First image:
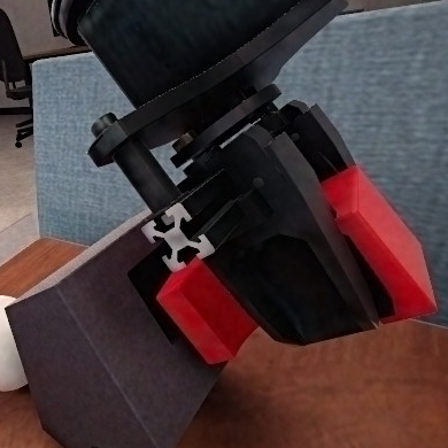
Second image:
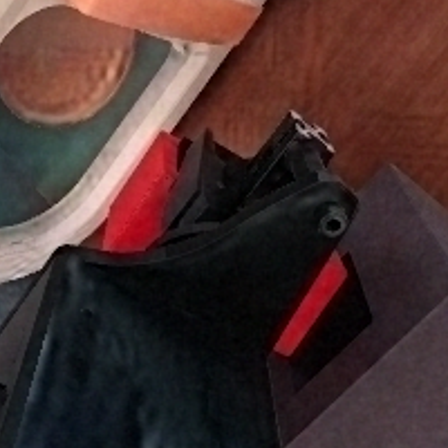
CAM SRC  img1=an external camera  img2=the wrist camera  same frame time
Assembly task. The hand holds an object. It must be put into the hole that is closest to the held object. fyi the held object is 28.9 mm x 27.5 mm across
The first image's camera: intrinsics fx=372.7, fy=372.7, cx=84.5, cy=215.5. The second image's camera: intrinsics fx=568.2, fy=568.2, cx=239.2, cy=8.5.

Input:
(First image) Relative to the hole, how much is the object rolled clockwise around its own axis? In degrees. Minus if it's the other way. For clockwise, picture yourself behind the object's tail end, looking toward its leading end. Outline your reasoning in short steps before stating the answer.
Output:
Across its leading end, its midline runs from (170, 273) to (220, 335)
Matched to the hole, that would run from (172, 271) to (219, 337)
So it's rolled about 6° counterclockwise
=> -6
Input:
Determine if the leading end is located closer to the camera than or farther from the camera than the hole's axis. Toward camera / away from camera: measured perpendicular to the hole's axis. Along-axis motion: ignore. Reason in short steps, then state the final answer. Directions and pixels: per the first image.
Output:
The first image: leading end at (195, 304), hole at (172, 286)
The second image: leading end at (306, 284), hole at (323, 317)
Let g be the gap along the axis, d the offset away from the first image's camera, and s the offset downward in the first image
s ≈ 7.9 mm
In the first image it looks 5.6 mm out along the axis: 0.73 g + 0.68 d - 0.03 s = 5.6
In the second image it looks -4.5 mm across the axis (down is positive): 0.64 d - 0.77 s = -4.5
Solving: g = 5.7 mm, d = 2.5 mm
=> farther
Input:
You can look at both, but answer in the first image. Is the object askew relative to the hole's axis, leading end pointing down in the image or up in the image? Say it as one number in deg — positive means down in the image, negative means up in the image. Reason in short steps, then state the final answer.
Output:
Leading end at (195, 304)
50 mm back along its center line: (348, 246)
If it were straight, that would be at (353, 268)
The difference has a component of 23.5 px up in the image
At about 4.29 px/mm, that's 23.5 / 4.29 = 5.5 mm
Its tail end leans asin(5.5 / 50) = 6° that way, so its leading end points down in the image
=> 6
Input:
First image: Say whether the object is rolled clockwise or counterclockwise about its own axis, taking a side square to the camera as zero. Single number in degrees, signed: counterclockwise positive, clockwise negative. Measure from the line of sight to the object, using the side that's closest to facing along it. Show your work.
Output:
Across its leading end, its midline runs from (170, 273) to (220, 335)
Square to the camera, that would run from (179, 267) to (213, 344)
So it's rolled about 26° counterclockwise
=> 26
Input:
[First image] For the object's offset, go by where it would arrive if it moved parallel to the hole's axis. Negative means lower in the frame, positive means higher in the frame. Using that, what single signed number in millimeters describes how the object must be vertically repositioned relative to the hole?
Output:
+7.9 mm
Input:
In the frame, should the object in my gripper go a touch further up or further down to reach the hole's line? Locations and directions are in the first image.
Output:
up
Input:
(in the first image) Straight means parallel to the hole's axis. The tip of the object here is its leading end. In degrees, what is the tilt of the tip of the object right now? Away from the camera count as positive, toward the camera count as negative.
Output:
-5°
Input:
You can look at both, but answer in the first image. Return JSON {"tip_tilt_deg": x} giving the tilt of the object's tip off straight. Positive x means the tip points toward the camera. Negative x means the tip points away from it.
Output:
{"tip_tilt_deg": 5}
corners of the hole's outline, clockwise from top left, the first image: (126, 273), (171, 234), (211, 297), (172, 346)
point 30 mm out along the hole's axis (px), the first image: (244, 265)
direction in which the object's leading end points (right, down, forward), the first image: [-0.57, 0.46, 0.69]
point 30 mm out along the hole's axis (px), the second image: (244, 257)
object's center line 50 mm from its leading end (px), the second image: (163, 206)
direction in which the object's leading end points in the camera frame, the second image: [0.82, 0.53, 0.21]
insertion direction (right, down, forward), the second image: [0.75, 0.64, 0.17]
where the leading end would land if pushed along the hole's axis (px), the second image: (320, 295)
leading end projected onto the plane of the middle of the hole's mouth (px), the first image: (183, 307)
